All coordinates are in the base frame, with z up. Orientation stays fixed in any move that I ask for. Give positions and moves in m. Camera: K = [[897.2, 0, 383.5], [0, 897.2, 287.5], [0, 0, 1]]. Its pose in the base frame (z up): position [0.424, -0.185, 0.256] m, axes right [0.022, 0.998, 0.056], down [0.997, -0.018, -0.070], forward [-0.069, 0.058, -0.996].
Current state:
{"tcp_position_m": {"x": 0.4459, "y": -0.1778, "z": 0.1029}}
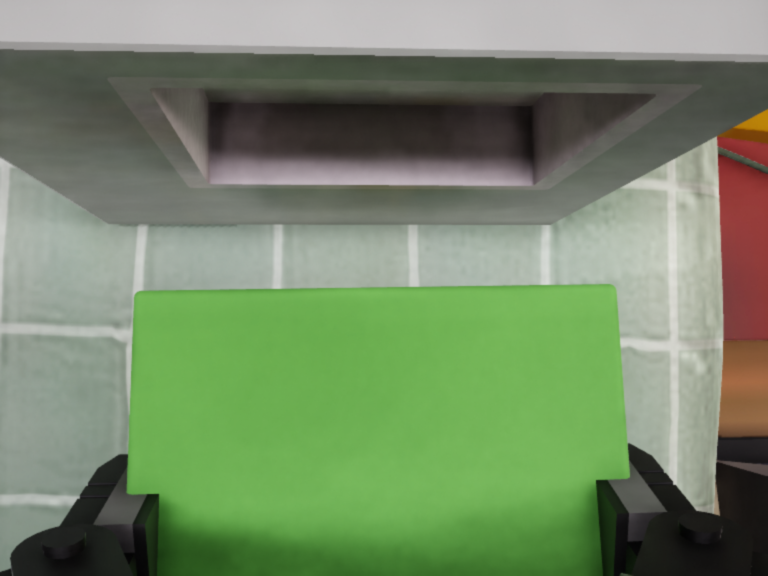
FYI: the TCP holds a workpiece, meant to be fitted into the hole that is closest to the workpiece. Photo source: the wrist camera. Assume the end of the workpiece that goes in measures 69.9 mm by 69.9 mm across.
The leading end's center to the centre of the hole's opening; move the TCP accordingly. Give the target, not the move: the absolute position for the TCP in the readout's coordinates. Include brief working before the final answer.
Now at {"x": 0.4459, "y": -0.1778, "z": 0.1029}
Move by {"x": -0.0311, "y": 0.0033, "z": 0.0061}
x: 0.4459 - 0.0311 = 0.4148
y: -0.1778 + 0.0033 = -0.1745
z: 0.1029 + 0.0061 = 0.1090
Answer: {"x": 0.4148, "y": -0.1745, "z": 0.1090}
